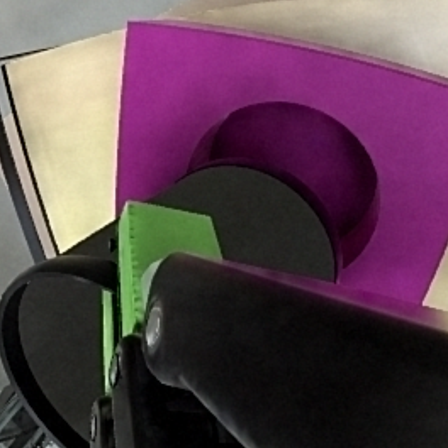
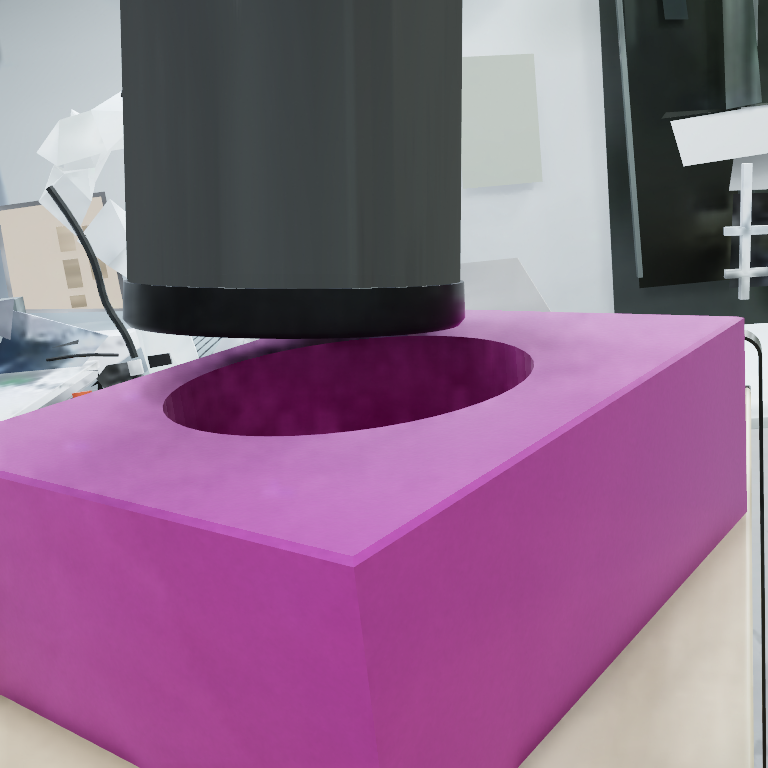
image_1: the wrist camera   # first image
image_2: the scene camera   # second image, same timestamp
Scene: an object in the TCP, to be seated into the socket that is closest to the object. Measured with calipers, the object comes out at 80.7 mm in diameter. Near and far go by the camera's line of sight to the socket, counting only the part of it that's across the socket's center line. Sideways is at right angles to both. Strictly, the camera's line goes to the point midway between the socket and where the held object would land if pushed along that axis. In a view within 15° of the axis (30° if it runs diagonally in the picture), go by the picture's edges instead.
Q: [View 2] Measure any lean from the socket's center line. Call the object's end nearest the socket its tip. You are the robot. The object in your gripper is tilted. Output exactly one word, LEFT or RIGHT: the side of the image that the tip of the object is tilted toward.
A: LEFT
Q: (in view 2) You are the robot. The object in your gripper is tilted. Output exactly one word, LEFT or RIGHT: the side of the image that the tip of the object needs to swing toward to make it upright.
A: RIGHT
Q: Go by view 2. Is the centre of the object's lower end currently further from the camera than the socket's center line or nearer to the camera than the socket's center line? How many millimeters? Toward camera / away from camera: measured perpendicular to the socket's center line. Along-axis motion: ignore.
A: 21.2 mm further
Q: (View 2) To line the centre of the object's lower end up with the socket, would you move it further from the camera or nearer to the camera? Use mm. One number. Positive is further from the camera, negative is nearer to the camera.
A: -21.2
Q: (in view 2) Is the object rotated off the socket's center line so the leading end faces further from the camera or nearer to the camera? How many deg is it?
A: 5.0° nearer
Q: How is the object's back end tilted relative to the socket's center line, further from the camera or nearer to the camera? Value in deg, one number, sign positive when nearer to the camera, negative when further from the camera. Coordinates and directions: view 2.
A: -5.0
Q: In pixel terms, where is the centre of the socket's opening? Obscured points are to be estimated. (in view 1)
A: x=279, y=200
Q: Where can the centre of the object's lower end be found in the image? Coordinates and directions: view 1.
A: x=245, y=252
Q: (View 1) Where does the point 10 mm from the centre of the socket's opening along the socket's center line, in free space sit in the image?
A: x=275, y=209
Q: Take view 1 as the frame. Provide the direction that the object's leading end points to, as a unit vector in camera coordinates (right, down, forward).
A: [0.37, -0.41, 0.84]
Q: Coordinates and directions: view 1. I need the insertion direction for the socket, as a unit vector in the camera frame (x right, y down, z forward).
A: [0.23, -0.48, 0.85]
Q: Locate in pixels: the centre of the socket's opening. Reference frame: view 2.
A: x=348, y=377
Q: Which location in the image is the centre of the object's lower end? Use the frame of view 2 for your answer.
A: x=296, y=321
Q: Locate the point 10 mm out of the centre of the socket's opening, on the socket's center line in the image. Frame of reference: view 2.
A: x=343, y=333
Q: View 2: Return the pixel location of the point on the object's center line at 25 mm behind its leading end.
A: x=295, y=216
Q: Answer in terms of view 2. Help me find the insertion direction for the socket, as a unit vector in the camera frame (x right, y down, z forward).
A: [0.11, 0.96, 0.25]
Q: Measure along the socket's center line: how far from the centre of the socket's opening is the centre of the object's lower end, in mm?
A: 10.2 mm
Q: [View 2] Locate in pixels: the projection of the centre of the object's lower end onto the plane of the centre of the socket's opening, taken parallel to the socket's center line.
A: x=302, y=362
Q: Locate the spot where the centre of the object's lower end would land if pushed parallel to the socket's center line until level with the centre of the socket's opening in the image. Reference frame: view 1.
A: x=251, y=241
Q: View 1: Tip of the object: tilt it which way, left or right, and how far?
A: 8.7° to the left
